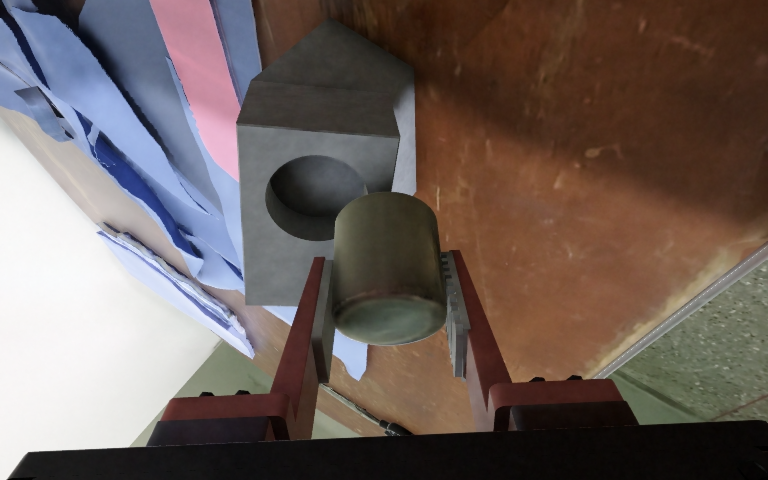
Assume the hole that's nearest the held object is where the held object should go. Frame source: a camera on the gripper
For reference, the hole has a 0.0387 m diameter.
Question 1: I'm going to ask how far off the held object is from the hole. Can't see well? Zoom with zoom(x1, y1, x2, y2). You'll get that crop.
zoom(130, 50, 540, 460)
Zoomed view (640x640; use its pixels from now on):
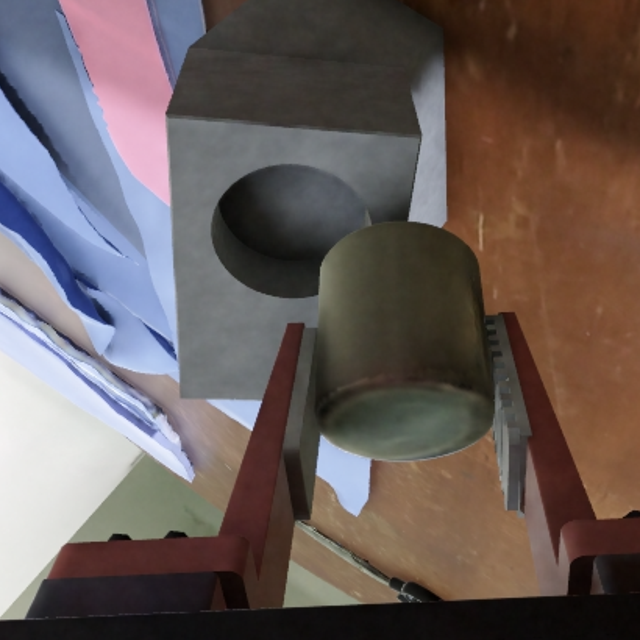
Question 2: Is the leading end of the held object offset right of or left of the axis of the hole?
right
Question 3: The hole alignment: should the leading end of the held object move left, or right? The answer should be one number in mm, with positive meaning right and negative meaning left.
-25
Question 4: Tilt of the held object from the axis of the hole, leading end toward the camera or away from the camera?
toward
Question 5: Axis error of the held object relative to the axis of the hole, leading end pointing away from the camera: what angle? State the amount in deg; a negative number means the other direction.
-14.8
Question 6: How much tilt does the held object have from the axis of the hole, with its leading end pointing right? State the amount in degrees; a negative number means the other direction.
3.8
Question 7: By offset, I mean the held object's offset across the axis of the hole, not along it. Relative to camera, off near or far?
Far
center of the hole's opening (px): (292, 235)
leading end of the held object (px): (399, 272)
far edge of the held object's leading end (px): (400, 318)
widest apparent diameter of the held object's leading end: 158 px
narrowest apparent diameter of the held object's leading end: 100 px
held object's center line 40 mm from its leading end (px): (405, 420)
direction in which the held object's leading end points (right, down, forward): [-0.03, -0.79, 0.61]
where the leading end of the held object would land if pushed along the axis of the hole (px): (396, 250)
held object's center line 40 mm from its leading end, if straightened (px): (418, 389)
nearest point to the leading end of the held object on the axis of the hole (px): (291, 257)
